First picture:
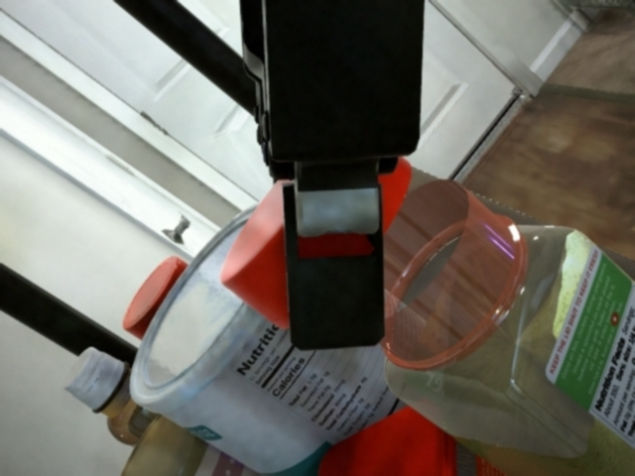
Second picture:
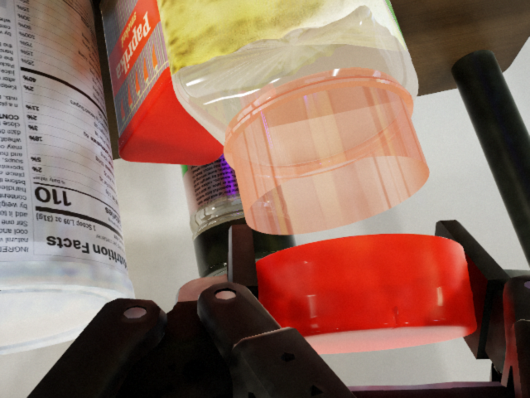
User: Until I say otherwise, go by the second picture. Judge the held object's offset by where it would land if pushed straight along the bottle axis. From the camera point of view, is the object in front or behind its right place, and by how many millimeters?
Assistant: Behind, 8.6 mm

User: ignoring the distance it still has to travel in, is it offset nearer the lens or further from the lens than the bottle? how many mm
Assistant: further from the lens, 8.6 mm

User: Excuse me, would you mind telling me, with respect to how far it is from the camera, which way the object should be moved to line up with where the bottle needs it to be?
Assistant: Nearer the camera

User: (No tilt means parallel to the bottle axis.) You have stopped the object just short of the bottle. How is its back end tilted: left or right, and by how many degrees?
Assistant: Left, 9°
